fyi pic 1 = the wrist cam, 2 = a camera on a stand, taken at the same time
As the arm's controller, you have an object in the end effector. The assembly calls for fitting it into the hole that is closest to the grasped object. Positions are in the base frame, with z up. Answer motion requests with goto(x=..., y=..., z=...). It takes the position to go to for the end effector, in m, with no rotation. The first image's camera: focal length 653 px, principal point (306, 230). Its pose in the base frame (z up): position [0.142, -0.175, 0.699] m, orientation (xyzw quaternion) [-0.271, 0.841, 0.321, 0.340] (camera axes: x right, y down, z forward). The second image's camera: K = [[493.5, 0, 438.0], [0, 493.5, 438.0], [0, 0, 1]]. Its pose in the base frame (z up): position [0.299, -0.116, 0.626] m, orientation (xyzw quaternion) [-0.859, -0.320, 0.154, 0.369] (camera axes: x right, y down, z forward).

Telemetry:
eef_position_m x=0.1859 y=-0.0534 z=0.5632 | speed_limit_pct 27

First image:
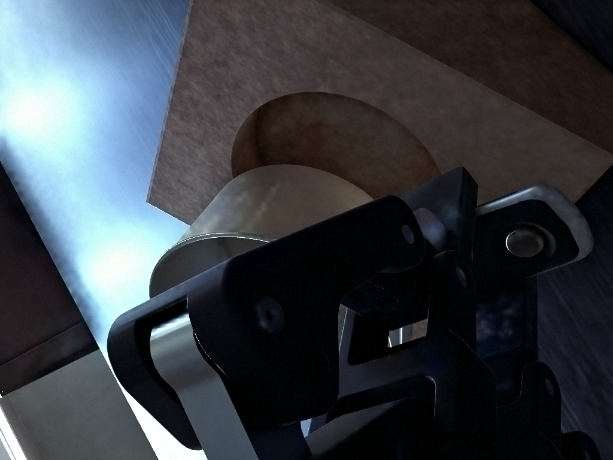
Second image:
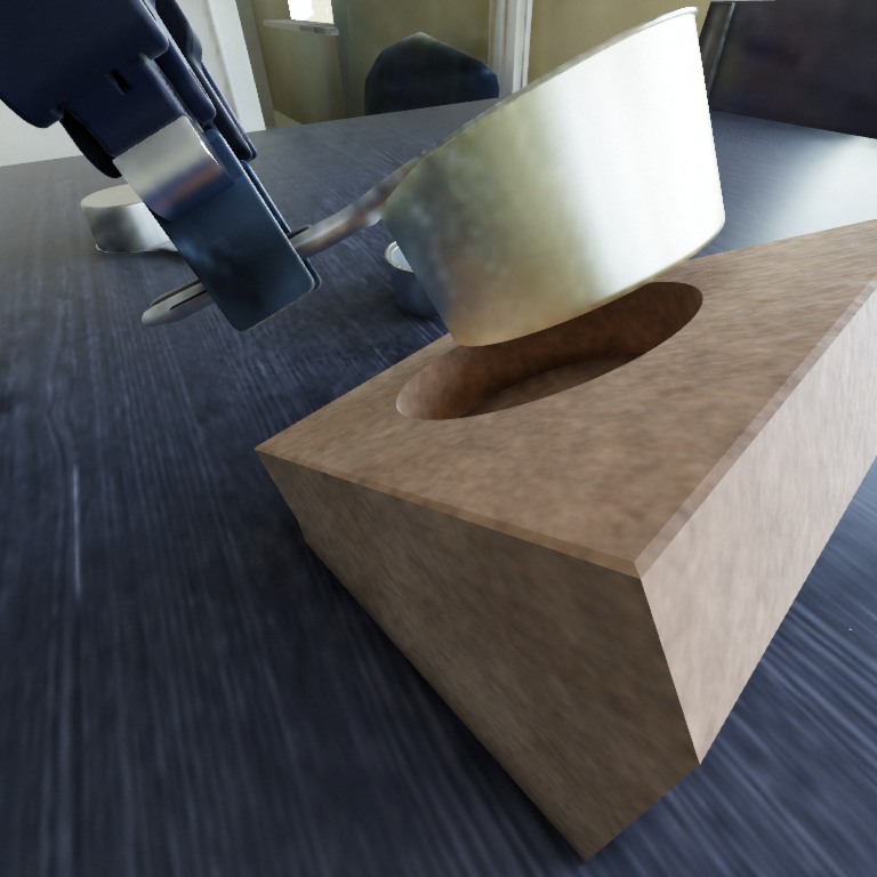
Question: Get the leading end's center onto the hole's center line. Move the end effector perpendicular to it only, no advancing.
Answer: goto(x=0.1844, y=-0.0775, z=0.5624)
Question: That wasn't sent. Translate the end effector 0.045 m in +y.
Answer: goto(x=0.1859, y=-0.0084, z=0.5632)
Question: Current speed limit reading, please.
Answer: 27%
